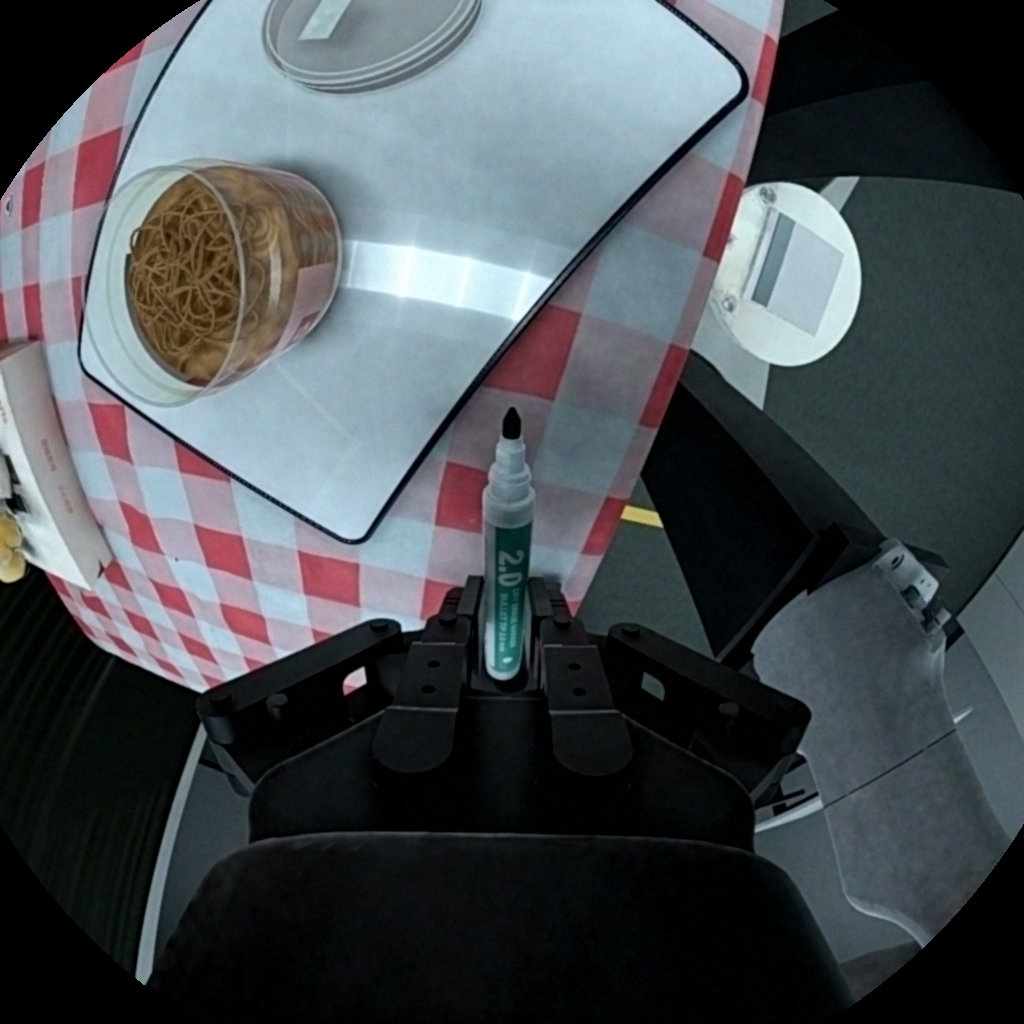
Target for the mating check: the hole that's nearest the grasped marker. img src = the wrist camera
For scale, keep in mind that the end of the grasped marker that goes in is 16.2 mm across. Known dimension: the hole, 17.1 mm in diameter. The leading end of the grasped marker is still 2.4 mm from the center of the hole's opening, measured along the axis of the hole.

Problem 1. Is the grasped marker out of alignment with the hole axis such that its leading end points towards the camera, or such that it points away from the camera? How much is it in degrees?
Towards, 0.4°
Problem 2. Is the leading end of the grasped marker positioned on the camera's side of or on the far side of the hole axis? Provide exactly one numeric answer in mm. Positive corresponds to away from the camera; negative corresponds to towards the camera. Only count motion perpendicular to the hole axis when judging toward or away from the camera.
3.7
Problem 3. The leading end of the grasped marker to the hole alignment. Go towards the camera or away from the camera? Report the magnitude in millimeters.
Towards, 3.7 mm
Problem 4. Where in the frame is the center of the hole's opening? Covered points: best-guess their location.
(510,676)
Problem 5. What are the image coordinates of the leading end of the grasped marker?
(502,667)
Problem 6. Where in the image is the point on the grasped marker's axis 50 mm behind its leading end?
(505,598)
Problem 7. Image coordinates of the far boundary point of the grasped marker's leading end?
(503,654)
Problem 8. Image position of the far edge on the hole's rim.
(511,661)
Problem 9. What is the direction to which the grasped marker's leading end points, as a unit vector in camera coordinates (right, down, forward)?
[-0.03, 0.80, 0.60]
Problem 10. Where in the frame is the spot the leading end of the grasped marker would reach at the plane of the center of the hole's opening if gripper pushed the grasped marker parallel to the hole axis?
(502,669)
